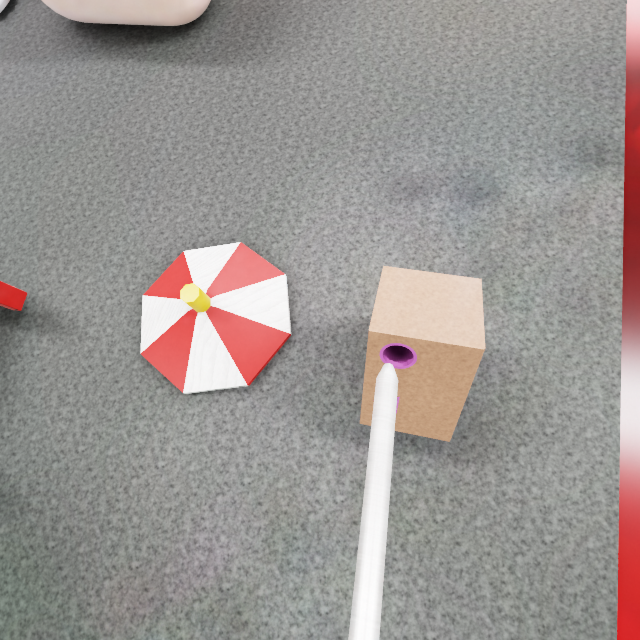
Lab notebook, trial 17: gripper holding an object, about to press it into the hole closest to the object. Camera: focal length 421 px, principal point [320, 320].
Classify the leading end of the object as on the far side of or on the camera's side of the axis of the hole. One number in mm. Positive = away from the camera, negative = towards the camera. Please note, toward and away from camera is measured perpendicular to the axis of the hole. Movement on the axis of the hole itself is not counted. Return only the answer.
-7.6

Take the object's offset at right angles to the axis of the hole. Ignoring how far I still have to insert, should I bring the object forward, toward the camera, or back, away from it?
I should bring it back.

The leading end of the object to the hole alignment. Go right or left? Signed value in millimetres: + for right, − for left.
3.5

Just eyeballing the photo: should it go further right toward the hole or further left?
It should go further right.

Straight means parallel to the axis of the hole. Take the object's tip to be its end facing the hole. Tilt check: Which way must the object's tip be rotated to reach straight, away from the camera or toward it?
The tip must be rotated 11° away from the camera.

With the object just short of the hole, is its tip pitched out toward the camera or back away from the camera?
Out toward the camera

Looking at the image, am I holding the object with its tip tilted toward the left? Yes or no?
Yes

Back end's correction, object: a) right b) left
b
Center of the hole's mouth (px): [398, 356]
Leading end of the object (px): [388, 365]
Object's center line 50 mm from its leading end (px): [377, 486]
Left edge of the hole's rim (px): [382, 353]
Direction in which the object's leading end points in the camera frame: [0.17, -0.80, 0.57]
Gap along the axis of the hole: 13.0 mm
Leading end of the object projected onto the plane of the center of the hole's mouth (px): [392, 343]
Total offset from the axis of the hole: 8.3 mm
